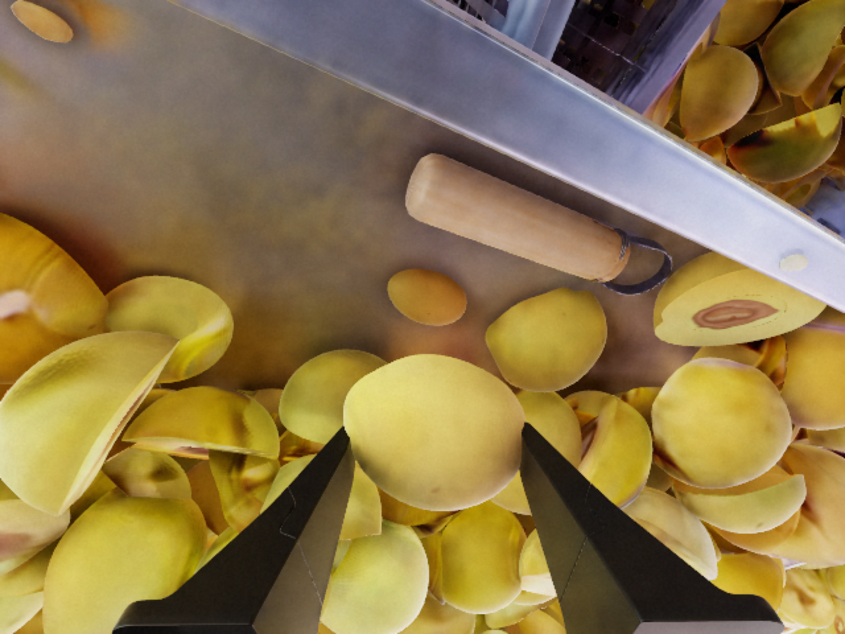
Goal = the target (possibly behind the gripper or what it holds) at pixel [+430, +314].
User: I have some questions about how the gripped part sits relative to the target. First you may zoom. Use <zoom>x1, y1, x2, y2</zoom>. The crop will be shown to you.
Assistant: <zoom>270, 270, 550, 550</zoom>
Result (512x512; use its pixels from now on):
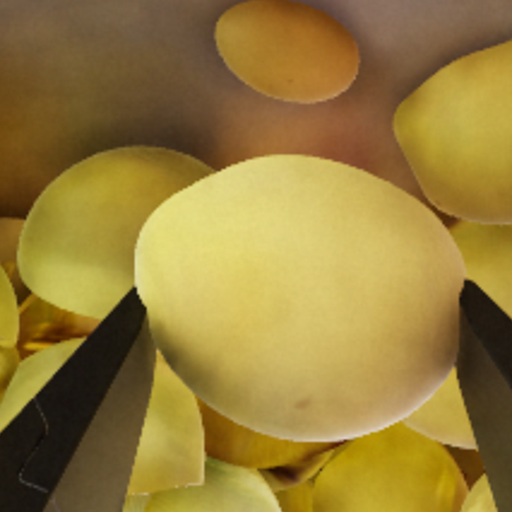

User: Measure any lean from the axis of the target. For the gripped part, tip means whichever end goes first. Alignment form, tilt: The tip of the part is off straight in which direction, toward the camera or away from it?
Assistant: The tip is off straight by 15° away from the camera.

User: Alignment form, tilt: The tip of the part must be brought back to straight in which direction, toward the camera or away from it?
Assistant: The tip must be brought back 15° toward the camera.

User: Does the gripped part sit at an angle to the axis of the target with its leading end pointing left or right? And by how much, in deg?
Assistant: 3° right

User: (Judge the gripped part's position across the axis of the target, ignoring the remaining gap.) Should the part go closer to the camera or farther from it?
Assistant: Closer

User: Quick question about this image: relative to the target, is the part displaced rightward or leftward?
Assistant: It's displaced leftward.

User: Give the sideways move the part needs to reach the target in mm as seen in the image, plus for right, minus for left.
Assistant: +5 mm
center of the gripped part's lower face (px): [303, 282]
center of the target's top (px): [293, 82]
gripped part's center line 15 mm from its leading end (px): [307, 341]
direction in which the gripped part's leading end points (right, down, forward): [-0.03, -0.51, 0.86]
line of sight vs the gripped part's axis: 45°
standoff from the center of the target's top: 53 mm
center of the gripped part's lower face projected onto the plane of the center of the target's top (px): [276, 96]
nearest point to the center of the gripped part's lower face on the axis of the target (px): [324, 269]
